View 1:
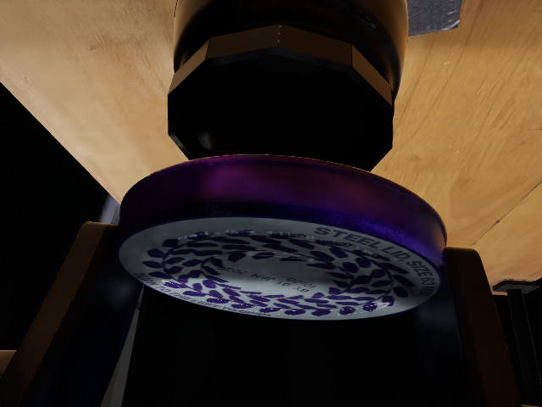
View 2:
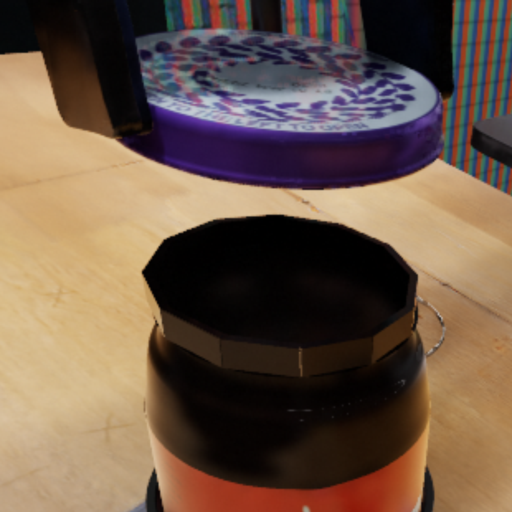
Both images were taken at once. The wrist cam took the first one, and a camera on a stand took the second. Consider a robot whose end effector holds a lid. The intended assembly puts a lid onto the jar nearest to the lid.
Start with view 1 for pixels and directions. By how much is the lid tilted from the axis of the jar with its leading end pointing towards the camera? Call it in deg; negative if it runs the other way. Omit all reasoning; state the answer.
-1
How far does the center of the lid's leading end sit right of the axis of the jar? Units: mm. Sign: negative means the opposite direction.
2.5
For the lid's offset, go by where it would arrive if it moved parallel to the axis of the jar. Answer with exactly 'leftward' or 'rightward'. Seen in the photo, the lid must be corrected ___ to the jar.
leftward
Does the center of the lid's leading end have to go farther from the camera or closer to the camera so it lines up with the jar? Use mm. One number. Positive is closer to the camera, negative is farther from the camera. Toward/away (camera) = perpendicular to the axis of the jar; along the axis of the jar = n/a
-4.5
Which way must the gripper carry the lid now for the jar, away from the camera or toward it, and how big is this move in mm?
Away from the camera, 4.5 mm.
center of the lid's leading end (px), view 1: (279, 244)
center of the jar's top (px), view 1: (278, 141)
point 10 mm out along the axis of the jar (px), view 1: (275, 172)
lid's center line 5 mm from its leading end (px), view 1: (277, 266)
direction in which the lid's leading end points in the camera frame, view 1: [0.09, -0.87, 0.48]
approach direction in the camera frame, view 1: [0.09, -0.88, 0.46]
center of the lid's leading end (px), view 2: (282, 123)
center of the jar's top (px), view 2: (288, 273)
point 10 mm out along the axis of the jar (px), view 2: (286, 232)
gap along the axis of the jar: 31.2 mm
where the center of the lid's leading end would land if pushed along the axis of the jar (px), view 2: (287, 262)
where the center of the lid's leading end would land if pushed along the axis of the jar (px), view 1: (288, 131)
